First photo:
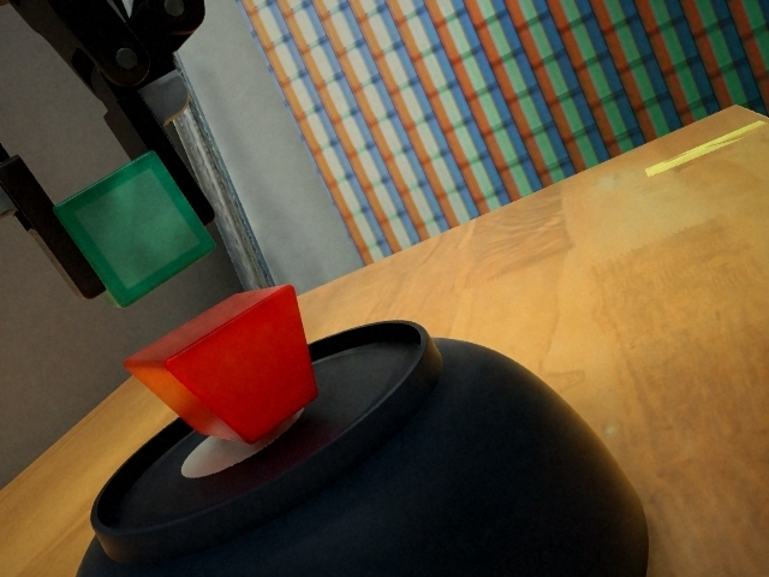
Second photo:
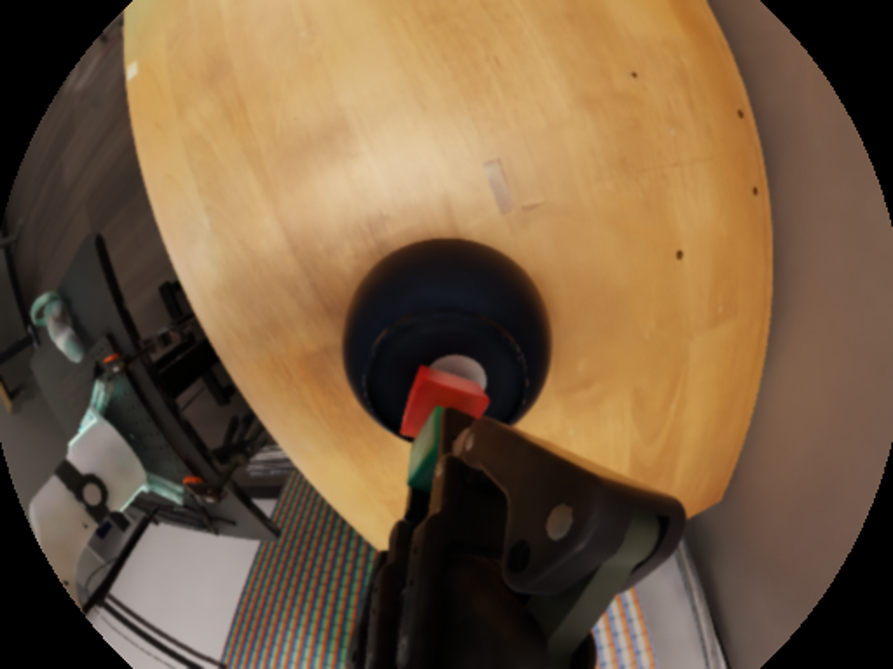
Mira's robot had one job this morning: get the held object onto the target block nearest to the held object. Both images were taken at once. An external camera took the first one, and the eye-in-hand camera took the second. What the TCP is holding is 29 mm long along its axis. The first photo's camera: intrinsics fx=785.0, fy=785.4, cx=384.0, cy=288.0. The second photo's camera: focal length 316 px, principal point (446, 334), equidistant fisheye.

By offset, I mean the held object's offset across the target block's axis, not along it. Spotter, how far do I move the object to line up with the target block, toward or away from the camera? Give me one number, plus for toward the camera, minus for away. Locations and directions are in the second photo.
-2.5 mm

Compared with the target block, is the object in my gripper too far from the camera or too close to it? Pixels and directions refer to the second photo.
It's too close to the camera.

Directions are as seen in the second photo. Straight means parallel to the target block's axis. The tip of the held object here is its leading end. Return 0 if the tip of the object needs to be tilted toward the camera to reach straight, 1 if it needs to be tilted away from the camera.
0

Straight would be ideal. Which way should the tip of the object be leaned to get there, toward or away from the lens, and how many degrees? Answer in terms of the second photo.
Toward the lens, 4°

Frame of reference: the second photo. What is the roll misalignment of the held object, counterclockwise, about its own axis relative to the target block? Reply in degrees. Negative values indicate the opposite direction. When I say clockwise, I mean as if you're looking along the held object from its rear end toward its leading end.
-9

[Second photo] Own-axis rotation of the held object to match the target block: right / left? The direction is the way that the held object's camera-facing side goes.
left

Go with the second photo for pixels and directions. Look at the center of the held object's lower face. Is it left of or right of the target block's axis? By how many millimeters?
right, 2.8 mm
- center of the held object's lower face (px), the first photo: (162, 278)
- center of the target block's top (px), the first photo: (204, 322)
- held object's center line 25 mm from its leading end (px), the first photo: (107, 197)
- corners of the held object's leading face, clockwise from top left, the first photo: (109, 307), (196, 251), (219, 247), (123, 310)
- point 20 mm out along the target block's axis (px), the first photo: (167, 257)
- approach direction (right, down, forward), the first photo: [0.44, 0.87, 0.21]
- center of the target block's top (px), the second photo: (442, 419)
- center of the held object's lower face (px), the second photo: (447, 435)
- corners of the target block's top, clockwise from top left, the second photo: (420, 379), (490, 401), (462, 452), (399, 434)
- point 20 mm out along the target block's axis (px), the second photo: (441, 444)
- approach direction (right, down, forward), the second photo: [0.02, -0.41, 0.91]
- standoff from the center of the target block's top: 15.7 mm
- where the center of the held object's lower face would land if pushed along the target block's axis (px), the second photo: (448, 415)
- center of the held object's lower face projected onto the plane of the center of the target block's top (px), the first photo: (191, 329)
